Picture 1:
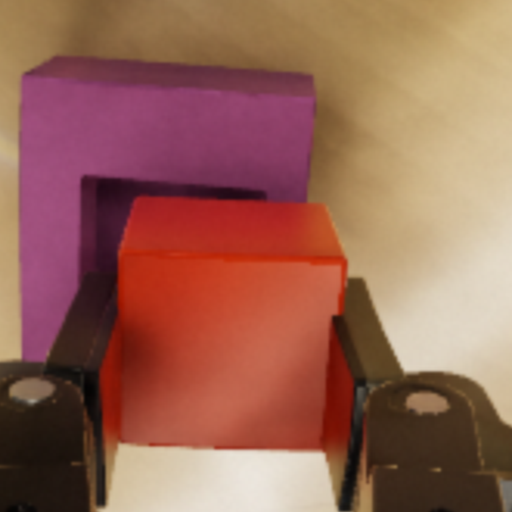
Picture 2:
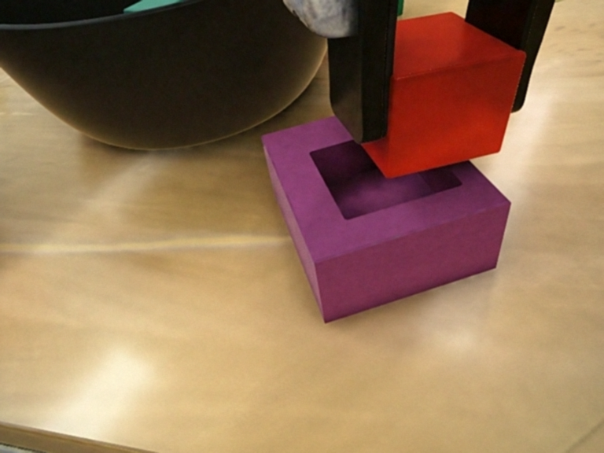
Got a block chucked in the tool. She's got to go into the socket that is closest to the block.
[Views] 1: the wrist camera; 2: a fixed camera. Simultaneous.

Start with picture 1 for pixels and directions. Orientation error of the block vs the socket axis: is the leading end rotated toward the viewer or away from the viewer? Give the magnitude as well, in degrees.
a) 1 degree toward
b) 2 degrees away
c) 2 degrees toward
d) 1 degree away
b
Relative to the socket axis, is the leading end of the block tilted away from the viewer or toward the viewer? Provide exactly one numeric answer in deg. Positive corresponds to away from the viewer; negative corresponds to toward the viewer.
2
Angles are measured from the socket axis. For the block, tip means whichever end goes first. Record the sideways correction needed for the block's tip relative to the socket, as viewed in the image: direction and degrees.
Right, 5°
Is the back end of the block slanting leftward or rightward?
It slants rightward.
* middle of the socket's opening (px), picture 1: [168, 270]
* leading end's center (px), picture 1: [226, 288]
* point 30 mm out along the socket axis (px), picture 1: [141, 344]
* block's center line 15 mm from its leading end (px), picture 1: [227, 324]
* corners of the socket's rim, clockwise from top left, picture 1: [80, 174], [267, 190], [252, 360], [78, 341]
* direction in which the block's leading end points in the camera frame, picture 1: [0.01, -0.21, 0.98]
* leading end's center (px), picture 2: [415, 135]
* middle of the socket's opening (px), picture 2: [380, 167]
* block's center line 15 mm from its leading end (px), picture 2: [421, 85]
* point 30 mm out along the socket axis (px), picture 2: [377, 68]
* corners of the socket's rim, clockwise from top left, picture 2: [308, 152], [408, 123], [464, 184], [345, 220]
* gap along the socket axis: 6.9 mm
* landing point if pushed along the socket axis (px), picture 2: [415, 155]
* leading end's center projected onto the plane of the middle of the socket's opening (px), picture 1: [229, 273]
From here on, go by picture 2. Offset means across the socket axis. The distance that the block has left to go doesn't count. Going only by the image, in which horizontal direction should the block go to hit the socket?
Leftward
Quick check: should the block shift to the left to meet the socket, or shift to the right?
It should shift to the left.
